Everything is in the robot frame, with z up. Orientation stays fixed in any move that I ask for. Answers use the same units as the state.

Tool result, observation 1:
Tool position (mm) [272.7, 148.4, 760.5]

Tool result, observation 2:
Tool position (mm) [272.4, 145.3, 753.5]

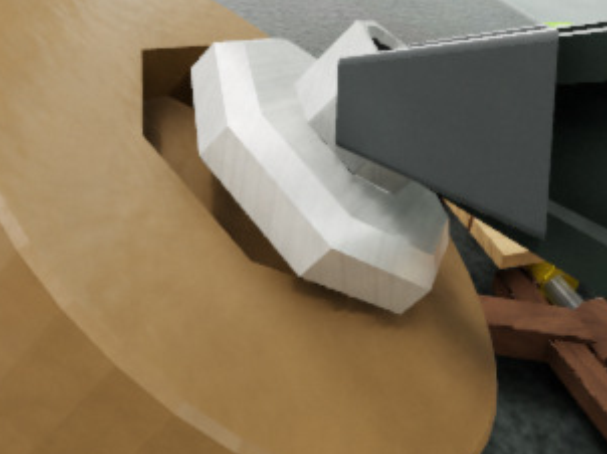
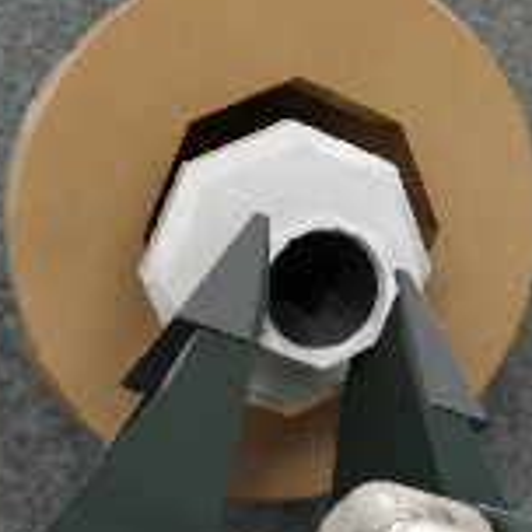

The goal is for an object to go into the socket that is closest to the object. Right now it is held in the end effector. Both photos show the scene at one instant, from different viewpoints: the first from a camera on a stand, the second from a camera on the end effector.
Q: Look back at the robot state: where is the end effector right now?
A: [272.4, 145.3, 753.5]
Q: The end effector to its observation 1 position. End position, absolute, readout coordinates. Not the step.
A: [272.7, 148.4, 760.5]
